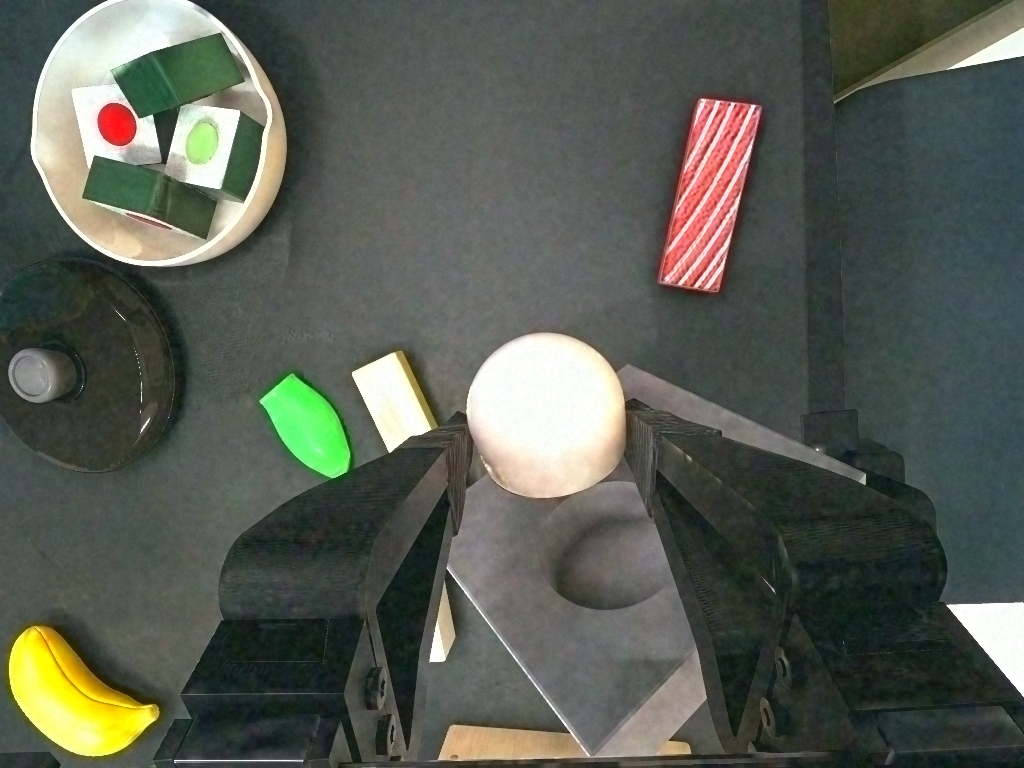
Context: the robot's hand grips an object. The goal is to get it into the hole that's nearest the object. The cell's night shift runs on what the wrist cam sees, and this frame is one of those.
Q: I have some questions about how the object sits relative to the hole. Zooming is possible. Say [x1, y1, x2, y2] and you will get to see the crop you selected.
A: [400, 200, 870, 670]
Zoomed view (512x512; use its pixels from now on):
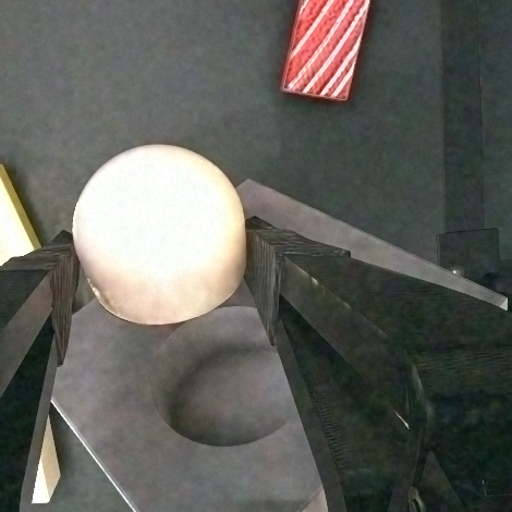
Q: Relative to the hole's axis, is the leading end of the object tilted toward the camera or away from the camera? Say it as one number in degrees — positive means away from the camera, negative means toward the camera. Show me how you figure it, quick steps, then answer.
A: If it were straight, the object would be seen about 47° from end-on
It's seen about 49° from end-on
Its tail end leans 49 - 47 = 2° away from the camera, so its leading end points toward the camera
Final answer: -2
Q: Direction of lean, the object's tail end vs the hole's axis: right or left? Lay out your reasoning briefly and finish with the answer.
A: Leading end at x=168, y=271
30 mm back along its center line: x=143, y=165
If it were straight, that would be at x=127, y=174
The difference has a component of 18.0 px right
At about 4.75 px/mm, that's 18.0 / 4.75 = 3.8 mm
Its tail end leans asin(3.8 / 30) = 7° that way, so its leading end points left
Final answer: right
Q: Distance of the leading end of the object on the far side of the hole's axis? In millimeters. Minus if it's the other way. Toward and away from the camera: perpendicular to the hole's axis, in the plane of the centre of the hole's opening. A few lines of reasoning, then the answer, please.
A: Leading end at x=168, y=271, hole at x=227, y=369
Gap along the axis ≈ 29.4 mm
Pushed straight in, it lands at x=199, y=346
Its miss has a component of 32.0 px away from the camera
Scale that way ≈ 3.17 px/mm
Offset = 32.0 / 3.17 = 10.1 mm
Final answer: 10.1
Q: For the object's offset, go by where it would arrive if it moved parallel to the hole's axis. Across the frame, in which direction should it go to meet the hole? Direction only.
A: right
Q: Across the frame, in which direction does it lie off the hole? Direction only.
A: left
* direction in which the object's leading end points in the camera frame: [0.22, 0.81, 0.54]
